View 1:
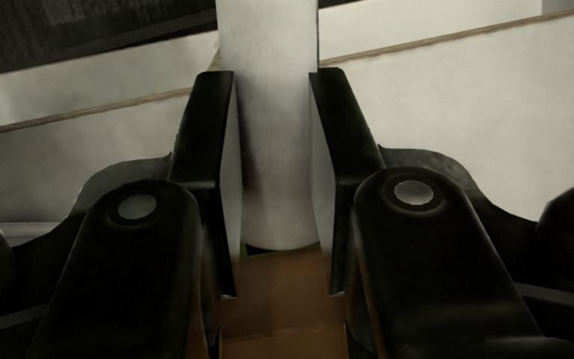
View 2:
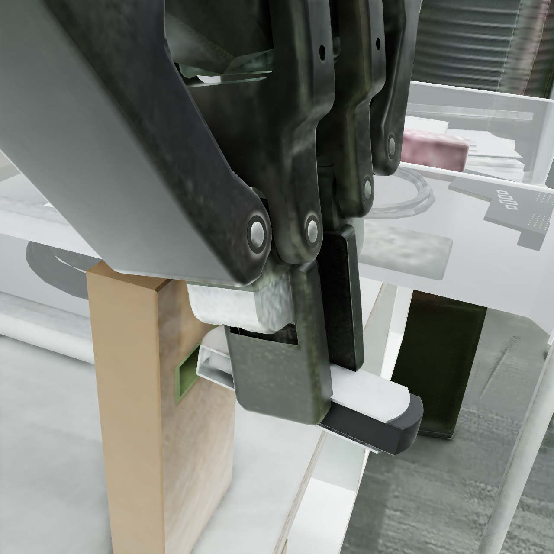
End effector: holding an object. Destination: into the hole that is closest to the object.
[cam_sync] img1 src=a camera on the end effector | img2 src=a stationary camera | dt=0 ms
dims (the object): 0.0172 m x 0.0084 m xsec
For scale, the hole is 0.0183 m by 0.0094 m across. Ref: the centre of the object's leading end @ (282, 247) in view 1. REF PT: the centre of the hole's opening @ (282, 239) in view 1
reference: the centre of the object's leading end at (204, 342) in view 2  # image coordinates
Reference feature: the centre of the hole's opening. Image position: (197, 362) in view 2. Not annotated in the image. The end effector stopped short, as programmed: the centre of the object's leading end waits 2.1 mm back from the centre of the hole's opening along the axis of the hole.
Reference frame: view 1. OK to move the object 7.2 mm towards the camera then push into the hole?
Not yet. That move goes the wrong way. Swing the object's tail end 6.8° left, pivoting on its leading end. Twist it 9.9° counterclockwise, as seen from its tail end. Move the object 7.2 mm away from the camera. Then slide it straight in.

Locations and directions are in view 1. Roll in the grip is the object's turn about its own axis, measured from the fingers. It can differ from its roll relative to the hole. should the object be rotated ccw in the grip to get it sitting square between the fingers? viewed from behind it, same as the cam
yes

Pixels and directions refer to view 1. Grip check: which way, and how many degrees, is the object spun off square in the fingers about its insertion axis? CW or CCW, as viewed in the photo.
CW 8.9°
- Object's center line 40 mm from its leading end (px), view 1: (272, 55)
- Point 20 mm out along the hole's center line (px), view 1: (267, 158)
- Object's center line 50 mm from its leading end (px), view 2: (391, 419)
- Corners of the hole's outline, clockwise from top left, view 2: (213, 329), (212, 357), (179, 397), (179, 367)
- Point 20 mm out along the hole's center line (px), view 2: (267, 384)
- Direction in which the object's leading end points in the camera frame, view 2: [-0.88, -0.30, 0.37]
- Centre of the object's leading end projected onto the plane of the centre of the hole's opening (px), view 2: (197, 339)
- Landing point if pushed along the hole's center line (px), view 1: (283, 255)

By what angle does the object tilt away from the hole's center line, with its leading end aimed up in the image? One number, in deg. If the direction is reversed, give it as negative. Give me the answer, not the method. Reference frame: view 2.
5.3

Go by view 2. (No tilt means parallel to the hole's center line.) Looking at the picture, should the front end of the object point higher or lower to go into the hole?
lower
